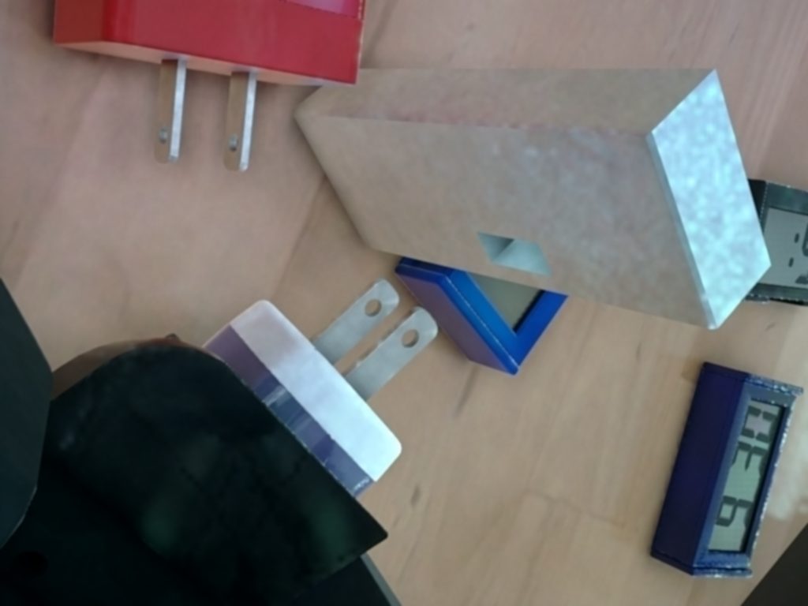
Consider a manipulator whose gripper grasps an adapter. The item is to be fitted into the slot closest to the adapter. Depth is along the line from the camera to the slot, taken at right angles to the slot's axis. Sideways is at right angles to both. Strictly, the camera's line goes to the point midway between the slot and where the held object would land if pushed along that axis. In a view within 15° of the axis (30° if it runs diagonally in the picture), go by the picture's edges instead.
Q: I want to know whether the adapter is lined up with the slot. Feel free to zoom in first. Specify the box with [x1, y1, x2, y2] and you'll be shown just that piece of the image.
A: [200, 40, 620, 460]
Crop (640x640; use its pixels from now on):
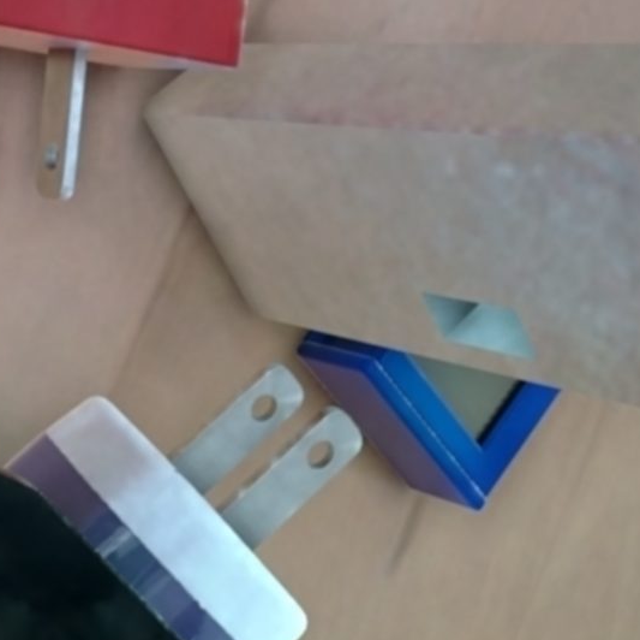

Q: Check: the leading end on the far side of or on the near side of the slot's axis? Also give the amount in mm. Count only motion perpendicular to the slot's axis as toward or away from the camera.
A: Far side, 0.9 mm

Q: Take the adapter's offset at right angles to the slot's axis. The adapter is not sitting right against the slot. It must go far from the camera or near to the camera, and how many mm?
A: Near to the camera, by 0.9 mm.

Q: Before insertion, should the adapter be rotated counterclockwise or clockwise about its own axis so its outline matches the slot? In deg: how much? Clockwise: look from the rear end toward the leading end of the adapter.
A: Counterclockwise, 2.8 degrees

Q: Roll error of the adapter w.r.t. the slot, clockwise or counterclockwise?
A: Clockwise

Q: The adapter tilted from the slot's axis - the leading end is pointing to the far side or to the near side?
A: Near side

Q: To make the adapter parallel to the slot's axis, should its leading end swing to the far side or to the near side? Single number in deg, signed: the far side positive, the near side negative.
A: 15.6
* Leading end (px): (320, 398)
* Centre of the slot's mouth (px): (477, 325)
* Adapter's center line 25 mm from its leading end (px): (145, 561)
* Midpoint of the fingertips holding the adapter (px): (29, 609)
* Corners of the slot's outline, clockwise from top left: (420, 291), (515, 309), (537, 360), (443, 339)
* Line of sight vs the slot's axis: 60.6 degrees
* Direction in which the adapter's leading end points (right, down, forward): [0.73, -0.67, 0.12]
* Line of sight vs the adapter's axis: 82.5 degrees
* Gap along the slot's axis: 19.2 mm
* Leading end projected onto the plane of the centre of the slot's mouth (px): (436, 288)
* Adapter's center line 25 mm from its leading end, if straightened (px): (152, 558)
